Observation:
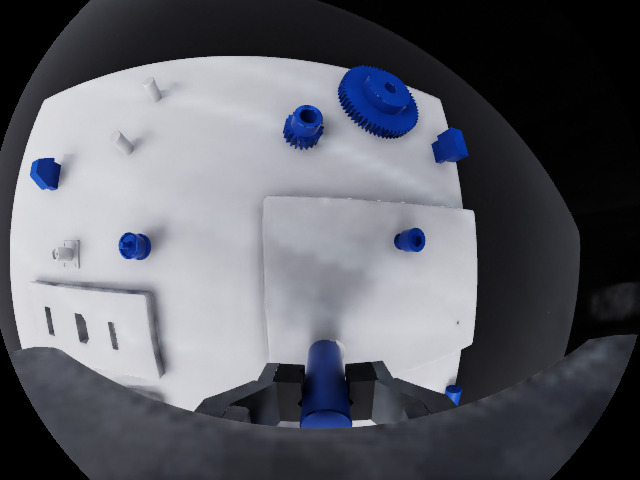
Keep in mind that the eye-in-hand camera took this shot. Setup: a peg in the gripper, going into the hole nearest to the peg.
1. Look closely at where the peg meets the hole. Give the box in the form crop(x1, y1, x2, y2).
crop(250, 290, 440, 480)
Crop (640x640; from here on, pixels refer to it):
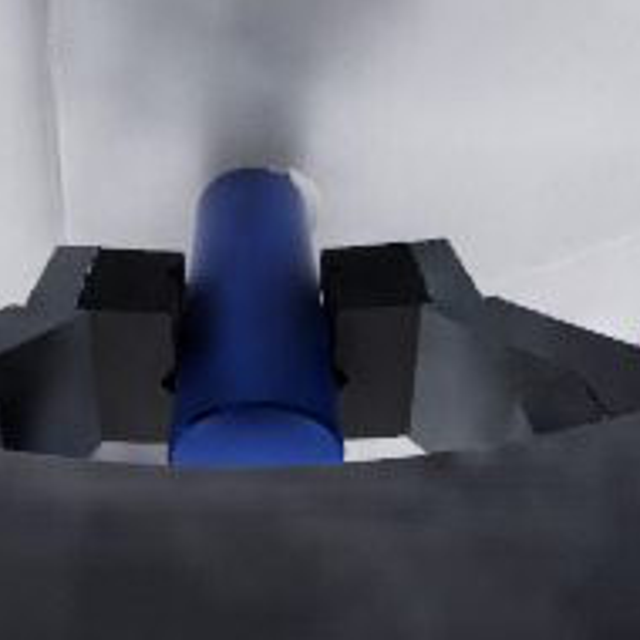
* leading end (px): [251, 213]
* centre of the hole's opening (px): [269, 217]
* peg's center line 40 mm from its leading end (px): [255, 399]
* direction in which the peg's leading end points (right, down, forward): [0.01, -0.02, 1.00]
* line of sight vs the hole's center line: 30°
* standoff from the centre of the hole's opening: 6 mm
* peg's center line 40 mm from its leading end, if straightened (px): [366, 359]
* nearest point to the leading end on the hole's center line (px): [282, 233]
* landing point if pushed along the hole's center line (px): [239, 197]
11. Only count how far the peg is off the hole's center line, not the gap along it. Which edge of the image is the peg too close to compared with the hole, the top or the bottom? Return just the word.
top
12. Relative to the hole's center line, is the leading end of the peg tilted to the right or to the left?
right
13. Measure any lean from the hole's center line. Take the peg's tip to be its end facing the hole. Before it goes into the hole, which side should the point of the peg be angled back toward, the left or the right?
It should be angled back toward the left.
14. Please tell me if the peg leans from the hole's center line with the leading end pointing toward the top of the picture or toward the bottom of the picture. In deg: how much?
up, 5°
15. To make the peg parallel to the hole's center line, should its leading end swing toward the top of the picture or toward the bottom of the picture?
down
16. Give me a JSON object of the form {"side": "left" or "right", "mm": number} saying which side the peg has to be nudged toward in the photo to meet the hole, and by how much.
{"side": "right", "mm": 5}
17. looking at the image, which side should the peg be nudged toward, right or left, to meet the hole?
right
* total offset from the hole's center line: 6 mm
